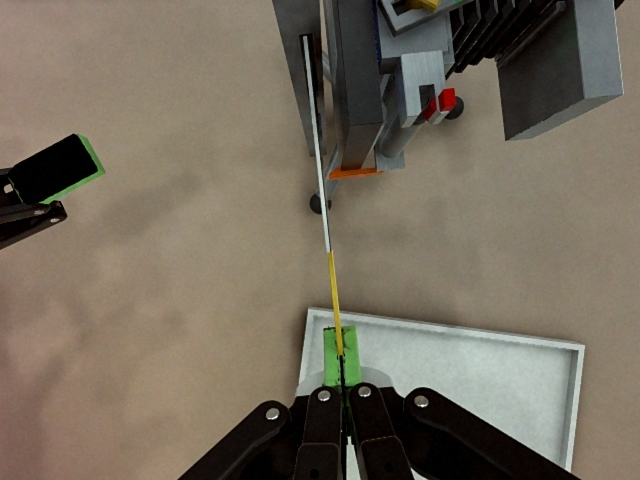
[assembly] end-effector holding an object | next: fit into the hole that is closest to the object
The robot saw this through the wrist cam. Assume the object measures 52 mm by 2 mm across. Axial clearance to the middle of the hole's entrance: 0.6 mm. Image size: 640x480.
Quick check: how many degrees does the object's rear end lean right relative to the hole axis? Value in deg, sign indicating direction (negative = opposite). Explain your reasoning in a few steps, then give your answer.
Leading end at (310, 70)
50 mm back along its center line: (321, 172)
If it were straight, that would be at (321, 172)
The difference has a component of 0.4 px right
At about 2.08 px/mm, that's 0.4 / 2.08 = 0.2 mm
Its rear end leans asin(0.2 / 50) = 0° that way
Answer: 0

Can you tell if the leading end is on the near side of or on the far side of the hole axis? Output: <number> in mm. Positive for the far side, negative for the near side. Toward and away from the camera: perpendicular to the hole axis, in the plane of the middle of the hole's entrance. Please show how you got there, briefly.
Leading end at (310, 70), hole at (310, 71)
Gap along the axis ≈ 0.6 mm
Pushed straight in, it lands at (310, 69)
Its miss has a component of 2.0 px to the near side
Scale that way ≈ 1.12 px/mm
Offset = 2.0 / 1.12 = 1.8 mm
Answer: -1.8

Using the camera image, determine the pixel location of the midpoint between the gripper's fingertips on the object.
(340, 346)

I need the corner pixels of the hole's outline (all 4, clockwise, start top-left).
(298, 34), (313, 32), (319, 97), (308, 98)

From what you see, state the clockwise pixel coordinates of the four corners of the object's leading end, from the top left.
(303, 35), (307, 35), (316, 95), (312, 95)

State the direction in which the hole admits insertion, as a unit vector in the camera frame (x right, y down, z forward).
[-0.10, -0.99, 0.02]

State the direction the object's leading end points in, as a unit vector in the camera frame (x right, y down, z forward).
[-0.11, -0.99, 0.02]

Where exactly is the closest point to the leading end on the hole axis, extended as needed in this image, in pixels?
(310, 72)

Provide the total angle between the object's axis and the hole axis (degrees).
0
